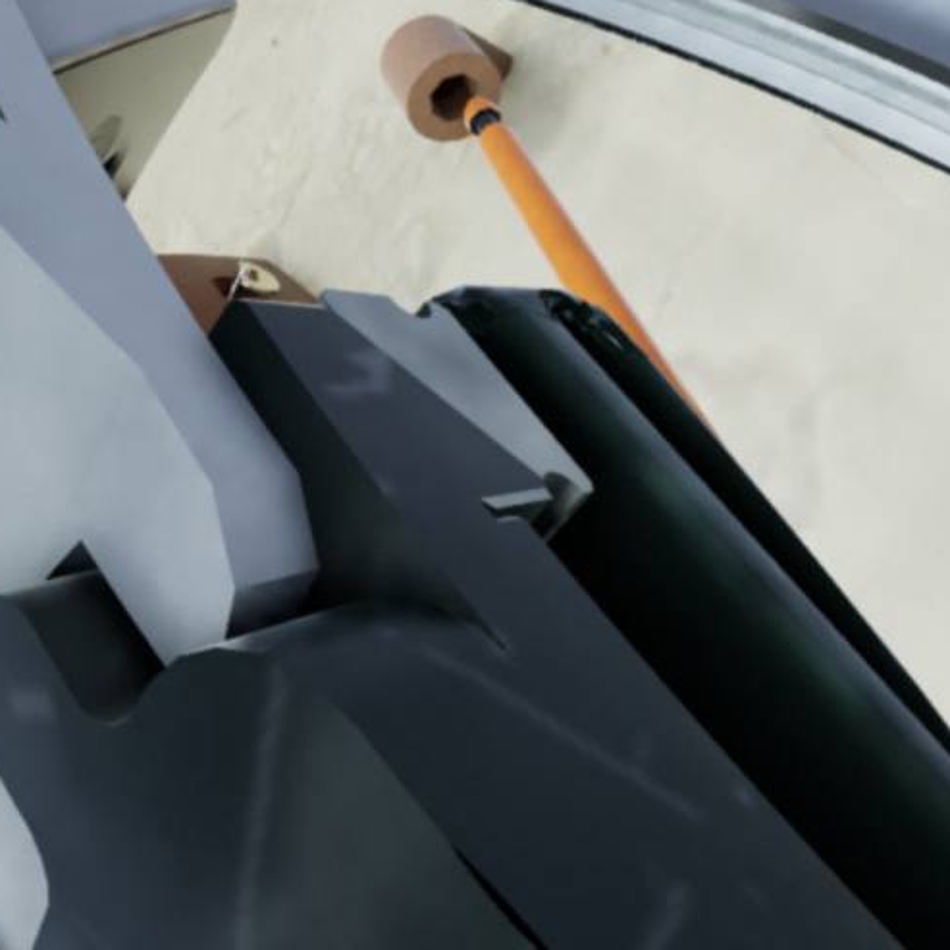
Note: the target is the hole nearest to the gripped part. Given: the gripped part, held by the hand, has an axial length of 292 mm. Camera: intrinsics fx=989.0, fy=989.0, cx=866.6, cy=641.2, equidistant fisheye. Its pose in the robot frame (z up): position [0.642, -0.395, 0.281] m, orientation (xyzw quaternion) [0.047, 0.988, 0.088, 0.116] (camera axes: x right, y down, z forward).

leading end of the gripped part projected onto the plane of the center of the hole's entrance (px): (460, 87)
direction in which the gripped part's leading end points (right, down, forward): [-0.52, -0.76, 0.40]
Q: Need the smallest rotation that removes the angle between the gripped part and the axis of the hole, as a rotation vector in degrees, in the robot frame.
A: [-1, -1, 2]
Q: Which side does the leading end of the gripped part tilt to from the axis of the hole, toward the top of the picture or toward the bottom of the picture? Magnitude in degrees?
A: 0.0°
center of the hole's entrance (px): (455, 98)
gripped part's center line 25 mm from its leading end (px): (495, 139)
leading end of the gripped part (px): (473, 103)
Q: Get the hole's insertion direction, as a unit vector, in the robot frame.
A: [0.58, -0.72, -0.38]
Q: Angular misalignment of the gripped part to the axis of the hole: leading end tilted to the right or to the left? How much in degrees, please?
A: right, 2.5°
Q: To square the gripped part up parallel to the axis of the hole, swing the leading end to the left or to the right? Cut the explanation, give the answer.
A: left
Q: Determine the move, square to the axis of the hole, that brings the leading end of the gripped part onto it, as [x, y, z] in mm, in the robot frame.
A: [2.6, 2.5, -0.8]
